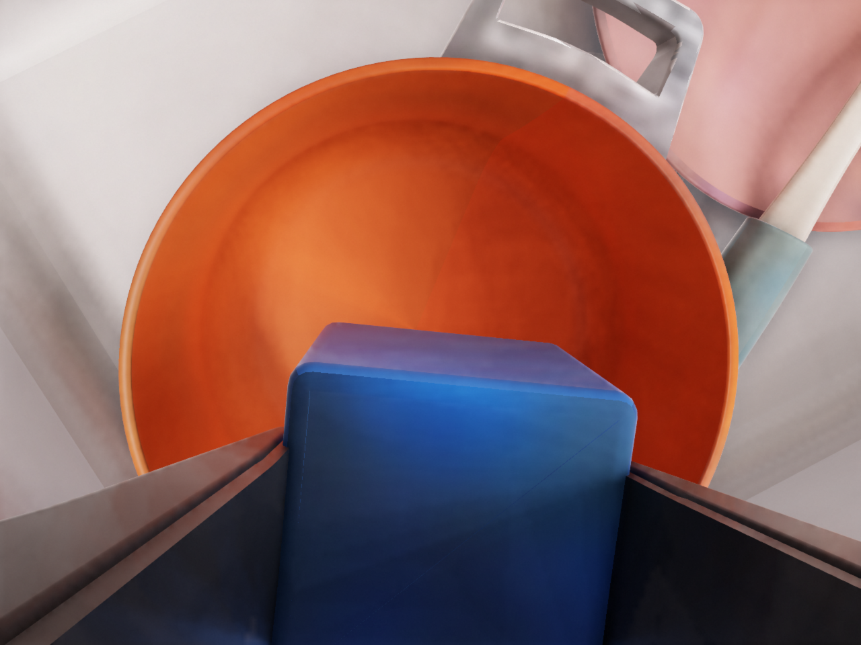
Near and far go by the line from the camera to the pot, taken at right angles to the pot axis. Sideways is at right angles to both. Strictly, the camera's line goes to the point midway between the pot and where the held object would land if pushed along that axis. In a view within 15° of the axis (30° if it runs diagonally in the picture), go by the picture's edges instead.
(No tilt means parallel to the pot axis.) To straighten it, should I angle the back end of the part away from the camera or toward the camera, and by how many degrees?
Away from the camera, 3 degrees

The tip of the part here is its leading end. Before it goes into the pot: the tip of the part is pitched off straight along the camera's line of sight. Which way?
Away from the lens

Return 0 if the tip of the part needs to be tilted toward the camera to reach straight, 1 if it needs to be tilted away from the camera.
0

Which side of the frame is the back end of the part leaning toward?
Left

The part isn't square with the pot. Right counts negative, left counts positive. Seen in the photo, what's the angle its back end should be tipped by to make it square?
-3°

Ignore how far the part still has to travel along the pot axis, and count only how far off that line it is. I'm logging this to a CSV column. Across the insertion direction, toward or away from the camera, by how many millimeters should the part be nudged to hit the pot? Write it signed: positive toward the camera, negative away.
3.7

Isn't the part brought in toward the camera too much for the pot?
No

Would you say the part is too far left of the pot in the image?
Yes
